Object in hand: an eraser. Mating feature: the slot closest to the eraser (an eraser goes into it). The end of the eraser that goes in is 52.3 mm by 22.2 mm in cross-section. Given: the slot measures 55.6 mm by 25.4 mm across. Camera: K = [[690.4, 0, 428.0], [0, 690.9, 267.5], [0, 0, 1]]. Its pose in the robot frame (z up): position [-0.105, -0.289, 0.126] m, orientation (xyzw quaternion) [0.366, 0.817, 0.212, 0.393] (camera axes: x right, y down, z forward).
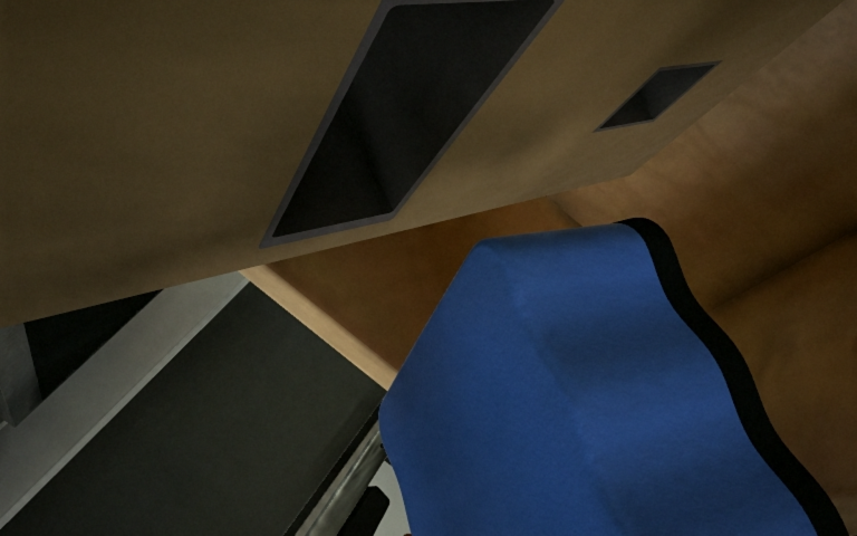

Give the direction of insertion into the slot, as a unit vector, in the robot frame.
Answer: [0.00, -0.87, -0.50]
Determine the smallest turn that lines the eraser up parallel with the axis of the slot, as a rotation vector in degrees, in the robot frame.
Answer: [-11, 5, -8]
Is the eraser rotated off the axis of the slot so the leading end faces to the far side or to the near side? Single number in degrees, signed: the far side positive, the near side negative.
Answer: 14
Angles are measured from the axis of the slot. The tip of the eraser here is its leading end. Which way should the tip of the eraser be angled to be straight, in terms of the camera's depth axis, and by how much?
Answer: Toward the camera, 14°
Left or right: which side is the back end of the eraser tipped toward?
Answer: Left
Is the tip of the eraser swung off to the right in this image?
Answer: Yes.
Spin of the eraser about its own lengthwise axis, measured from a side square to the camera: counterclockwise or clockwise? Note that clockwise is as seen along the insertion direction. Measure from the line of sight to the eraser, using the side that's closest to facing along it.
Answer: clockwise
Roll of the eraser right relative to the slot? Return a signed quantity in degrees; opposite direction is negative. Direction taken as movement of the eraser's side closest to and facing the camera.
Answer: -4
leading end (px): [486, 321]
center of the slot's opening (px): [392, 136]
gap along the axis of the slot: 31 mm
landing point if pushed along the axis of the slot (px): [395, 136]
